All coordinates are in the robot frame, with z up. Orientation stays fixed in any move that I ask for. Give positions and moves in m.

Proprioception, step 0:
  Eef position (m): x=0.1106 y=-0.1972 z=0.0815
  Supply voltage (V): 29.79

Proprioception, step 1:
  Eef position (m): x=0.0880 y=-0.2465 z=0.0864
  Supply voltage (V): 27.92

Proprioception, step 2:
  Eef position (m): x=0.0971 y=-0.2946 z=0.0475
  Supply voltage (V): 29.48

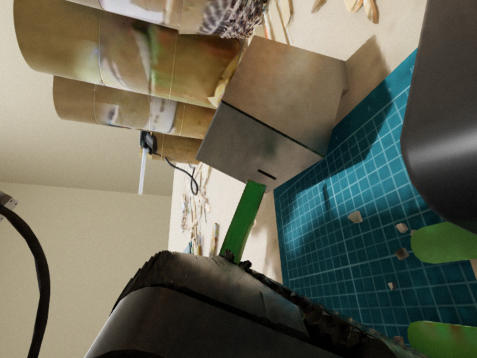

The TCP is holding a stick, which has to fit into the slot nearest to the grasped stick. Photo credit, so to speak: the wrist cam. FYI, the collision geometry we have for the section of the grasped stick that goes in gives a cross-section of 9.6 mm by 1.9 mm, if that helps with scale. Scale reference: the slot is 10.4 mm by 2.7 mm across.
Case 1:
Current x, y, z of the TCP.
x=0.0971 y=-0.2946 z=0.0475
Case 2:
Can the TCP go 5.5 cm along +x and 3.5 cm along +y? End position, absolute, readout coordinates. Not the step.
x=0.1521 y=-0.2596 z=0.0475
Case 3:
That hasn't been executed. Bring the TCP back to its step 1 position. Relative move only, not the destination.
x=-0.0091 y=0.0481 z=0.0389
